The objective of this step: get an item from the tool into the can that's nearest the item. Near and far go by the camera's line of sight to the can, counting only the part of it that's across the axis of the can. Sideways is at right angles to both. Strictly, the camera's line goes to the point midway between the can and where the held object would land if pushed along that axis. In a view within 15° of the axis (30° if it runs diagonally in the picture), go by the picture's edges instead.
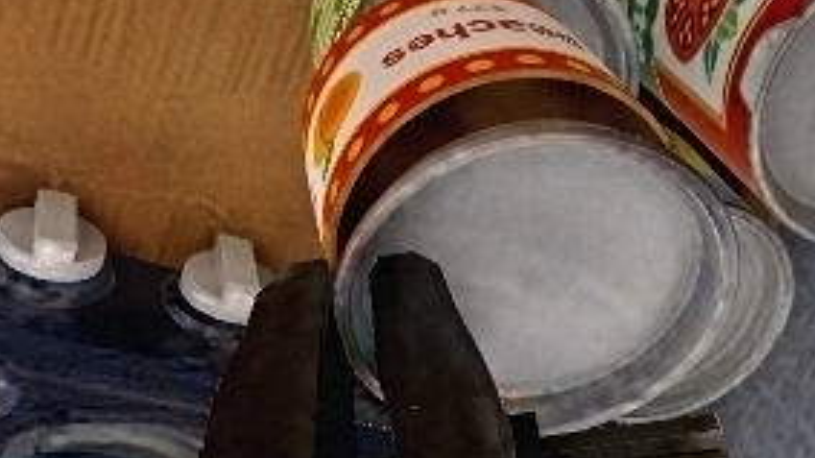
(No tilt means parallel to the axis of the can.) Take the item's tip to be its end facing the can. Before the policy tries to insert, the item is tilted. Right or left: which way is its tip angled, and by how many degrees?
Right, 9 degrees
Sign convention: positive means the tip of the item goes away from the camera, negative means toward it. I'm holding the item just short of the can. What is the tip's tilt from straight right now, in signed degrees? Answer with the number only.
-5
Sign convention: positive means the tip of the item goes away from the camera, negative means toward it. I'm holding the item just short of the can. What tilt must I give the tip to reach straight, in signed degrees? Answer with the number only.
5
